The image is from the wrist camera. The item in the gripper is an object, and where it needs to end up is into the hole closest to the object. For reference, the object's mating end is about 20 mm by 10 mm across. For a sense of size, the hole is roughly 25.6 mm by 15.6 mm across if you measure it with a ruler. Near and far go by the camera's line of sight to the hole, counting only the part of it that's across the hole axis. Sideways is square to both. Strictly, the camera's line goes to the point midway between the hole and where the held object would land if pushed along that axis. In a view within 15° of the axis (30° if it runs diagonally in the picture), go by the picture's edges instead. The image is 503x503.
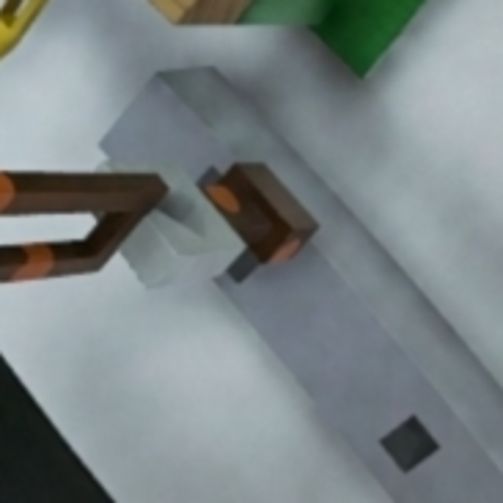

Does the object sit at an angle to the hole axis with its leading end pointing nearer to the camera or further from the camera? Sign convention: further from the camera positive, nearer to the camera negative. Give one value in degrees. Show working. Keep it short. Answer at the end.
Leading end at (278, 210)
50 mm back along its center line: (157, 221)
If it were straight, that would be at (186, 264)
The difference has a component of 8.7 px further from the camera
At about 5.2 px/mm, that's 8.7 / 5.2 = 1.7 mm
Its tail end leans asin(1.7 / 50) = 2° that way, so its leading end points nearer to the camera
Answer: -2
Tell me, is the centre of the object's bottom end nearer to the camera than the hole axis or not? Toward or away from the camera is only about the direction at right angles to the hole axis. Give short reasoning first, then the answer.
Leading end at (278, 210), hole at (225, 225)
Gap along the axis ≈ 10.0 mm
Pushed straight in, it lands at (291, 202)
Its miss has a component of 68.9 px nearer to the camera
Scale that way ≈ 3.95 px/mm
Offset = 68.9 / 3.95 = 17.4 mm
Answer: yes
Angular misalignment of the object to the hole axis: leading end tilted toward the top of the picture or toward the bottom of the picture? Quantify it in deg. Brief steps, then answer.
Leading end at (278, 210)
50 mm back along its center line: (157, 221)
If it were straight, that would be at (186, 264)
The difference has a component of 52.2 px toward the top of the picture
At about 5.77 px/mm, that's 52.2 / 5.77 = 9.0 mm
Its tail end leans asin(9.0 / 50) = 10° that way, so its leading end points toward the bottom of the picture
Answer: 10 degrees down
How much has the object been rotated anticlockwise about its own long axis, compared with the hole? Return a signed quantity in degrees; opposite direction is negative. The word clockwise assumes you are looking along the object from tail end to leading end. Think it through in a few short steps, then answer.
Across its leading end, its midline runs from (250, 178) to (306, 242)
Matched to the hole, that would run from (252, 177) to (304, 244)
So it's rolled about 3° anticlockwise
Answer: 3
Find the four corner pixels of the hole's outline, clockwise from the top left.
(212, 164), (282, 242), (238, 285), (171, 208)
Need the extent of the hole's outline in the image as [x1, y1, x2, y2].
[171, 164, 282, 285]
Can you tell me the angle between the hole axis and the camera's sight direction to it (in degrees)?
24
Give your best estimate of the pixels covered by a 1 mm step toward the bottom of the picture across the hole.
4.1
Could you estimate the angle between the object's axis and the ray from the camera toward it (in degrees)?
25
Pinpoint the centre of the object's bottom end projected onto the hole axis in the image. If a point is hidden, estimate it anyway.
(210, 233)
